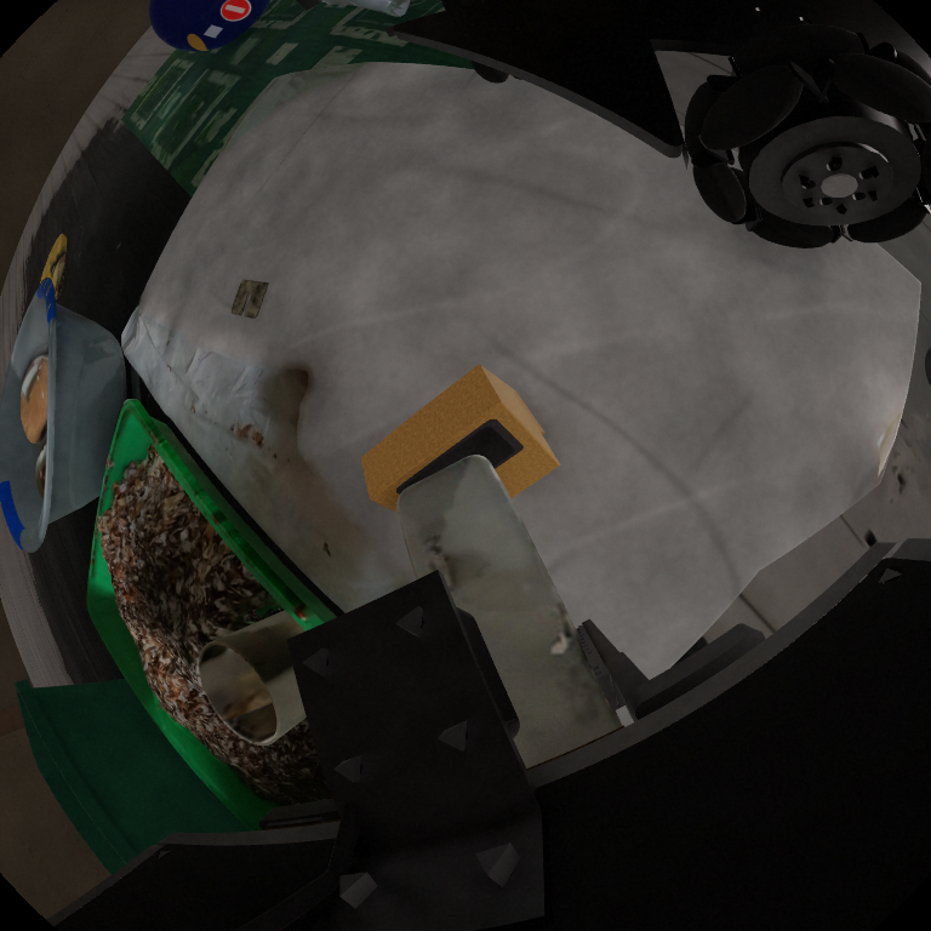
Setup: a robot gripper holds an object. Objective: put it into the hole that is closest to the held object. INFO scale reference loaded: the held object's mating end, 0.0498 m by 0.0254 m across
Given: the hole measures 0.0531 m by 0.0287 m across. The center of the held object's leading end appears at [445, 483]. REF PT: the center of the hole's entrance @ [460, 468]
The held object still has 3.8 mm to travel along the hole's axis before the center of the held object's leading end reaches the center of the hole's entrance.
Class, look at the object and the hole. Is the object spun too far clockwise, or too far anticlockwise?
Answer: clockwise
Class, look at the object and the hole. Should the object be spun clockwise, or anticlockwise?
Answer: anticlockwise
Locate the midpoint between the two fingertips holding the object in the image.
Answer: [523, 668]
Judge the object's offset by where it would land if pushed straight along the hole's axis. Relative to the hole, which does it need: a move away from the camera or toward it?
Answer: toward
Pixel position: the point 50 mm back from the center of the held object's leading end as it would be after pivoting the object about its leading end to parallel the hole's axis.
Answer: [478, 571]
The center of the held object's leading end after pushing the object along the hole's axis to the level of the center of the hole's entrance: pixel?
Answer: [443, 477]
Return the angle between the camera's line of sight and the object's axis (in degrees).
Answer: 53°
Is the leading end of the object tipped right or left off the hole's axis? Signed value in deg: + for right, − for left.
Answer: -1
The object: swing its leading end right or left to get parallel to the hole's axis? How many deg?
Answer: right, 1°
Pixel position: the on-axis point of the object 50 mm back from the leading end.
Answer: [480, 569]
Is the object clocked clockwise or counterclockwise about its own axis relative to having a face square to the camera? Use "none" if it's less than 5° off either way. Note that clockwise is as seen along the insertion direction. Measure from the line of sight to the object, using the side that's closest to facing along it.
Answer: counterclockwise
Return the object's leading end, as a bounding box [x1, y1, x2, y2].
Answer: [398, 450, 489, 513]
